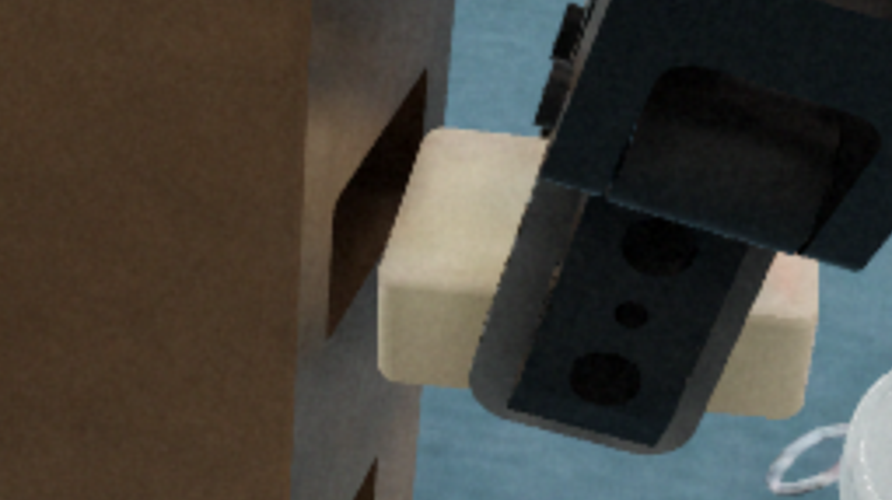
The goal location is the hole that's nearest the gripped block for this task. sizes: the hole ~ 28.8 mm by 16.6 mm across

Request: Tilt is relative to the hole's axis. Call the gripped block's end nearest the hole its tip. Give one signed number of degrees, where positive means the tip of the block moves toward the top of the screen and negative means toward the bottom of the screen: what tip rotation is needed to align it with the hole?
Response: 5.2

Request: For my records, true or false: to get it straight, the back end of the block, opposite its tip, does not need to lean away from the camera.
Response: True

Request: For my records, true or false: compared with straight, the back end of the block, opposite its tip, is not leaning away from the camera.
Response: False

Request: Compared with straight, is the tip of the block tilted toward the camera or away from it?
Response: The tip is tilted 2.2° toward the camera.

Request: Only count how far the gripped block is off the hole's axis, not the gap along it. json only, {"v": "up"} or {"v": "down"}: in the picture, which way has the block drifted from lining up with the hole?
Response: {"v": "down"}

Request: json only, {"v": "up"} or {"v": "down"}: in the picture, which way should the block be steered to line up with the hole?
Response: {"v": "up"}
